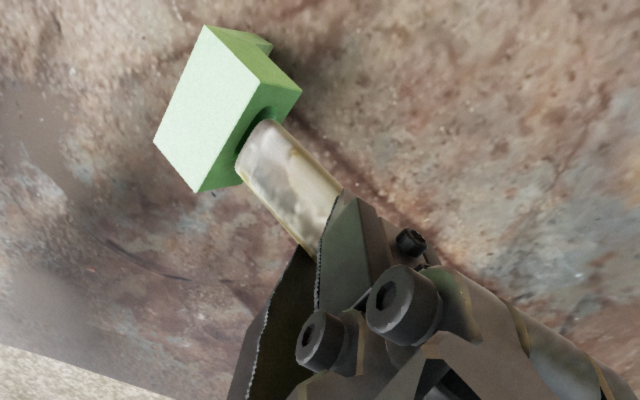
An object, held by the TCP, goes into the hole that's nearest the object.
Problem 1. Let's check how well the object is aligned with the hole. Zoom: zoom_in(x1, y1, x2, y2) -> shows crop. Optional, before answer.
zoom_in(120, 50, 340, 270)
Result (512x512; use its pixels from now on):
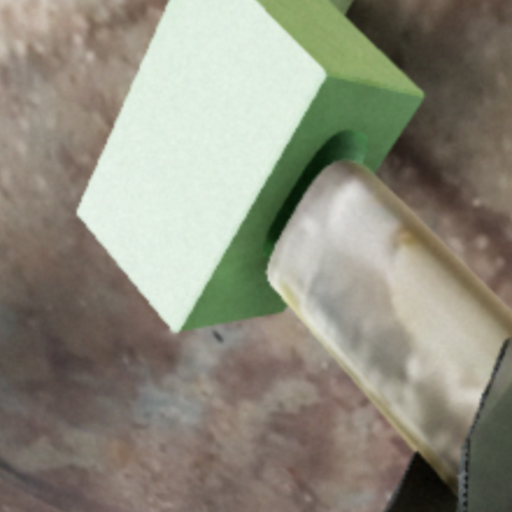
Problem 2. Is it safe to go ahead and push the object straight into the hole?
Not yet. Tilt the object's back end 7° away from the camera, pivoting on its leading end. Move the object 2.8 mm right. Then guide it straight in.
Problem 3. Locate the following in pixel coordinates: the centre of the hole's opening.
(315, 198)
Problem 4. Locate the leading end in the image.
(311, 222)
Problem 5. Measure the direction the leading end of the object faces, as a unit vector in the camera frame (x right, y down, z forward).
[-0.65, -0.67, 0.35]
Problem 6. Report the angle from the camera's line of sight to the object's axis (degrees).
55°
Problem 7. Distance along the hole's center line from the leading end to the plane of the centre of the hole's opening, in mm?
2.5 mm
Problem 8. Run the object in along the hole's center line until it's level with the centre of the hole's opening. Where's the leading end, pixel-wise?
(301, 211)
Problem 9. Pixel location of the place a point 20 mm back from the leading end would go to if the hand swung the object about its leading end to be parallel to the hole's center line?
(395, 313)
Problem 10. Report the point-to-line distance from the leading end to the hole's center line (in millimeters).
2.9 mm
